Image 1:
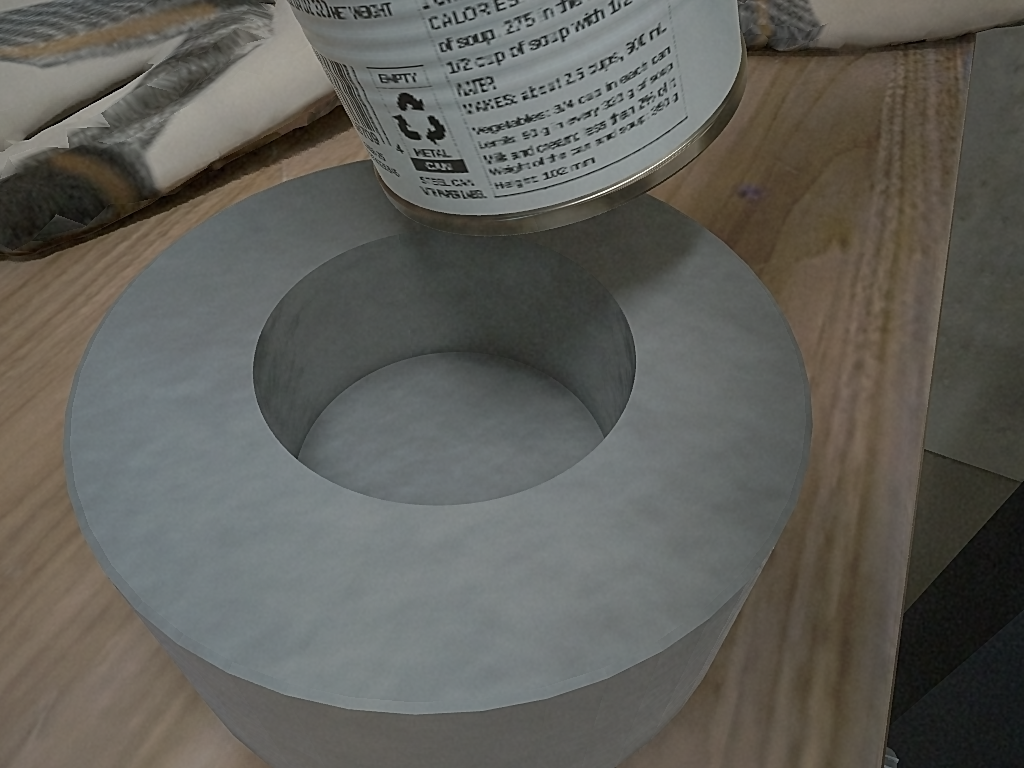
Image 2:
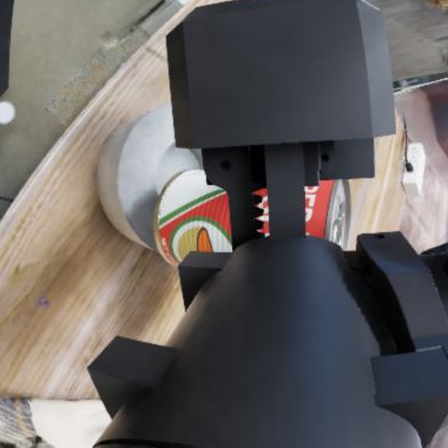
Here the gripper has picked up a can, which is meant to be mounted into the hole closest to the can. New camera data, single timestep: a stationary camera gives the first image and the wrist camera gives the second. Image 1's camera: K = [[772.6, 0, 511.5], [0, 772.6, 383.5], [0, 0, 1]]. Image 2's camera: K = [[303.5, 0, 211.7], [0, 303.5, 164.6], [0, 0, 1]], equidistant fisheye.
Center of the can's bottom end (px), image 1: (552, 108)
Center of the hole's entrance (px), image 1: (446, 344)
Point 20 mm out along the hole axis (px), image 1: (441, 257)
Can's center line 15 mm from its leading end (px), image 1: (528, 28)
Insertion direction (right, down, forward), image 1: [-0.02, 0.66, 0.75]
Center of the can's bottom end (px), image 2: (188, 218)
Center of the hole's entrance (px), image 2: (193, 179)
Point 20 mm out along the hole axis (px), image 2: (208, 179)
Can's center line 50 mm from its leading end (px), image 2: (255, 227)
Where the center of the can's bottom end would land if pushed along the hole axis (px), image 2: (167, 214)
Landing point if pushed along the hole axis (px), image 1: (544, 238)
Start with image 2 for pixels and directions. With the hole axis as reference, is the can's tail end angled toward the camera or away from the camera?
Away
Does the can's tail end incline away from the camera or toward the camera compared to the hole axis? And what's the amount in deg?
Away, 19 degrees
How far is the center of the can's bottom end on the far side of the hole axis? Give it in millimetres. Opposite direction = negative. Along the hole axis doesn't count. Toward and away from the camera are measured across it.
-21.4
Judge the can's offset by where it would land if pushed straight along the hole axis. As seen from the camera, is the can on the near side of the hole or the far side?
near
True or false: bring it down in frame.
False
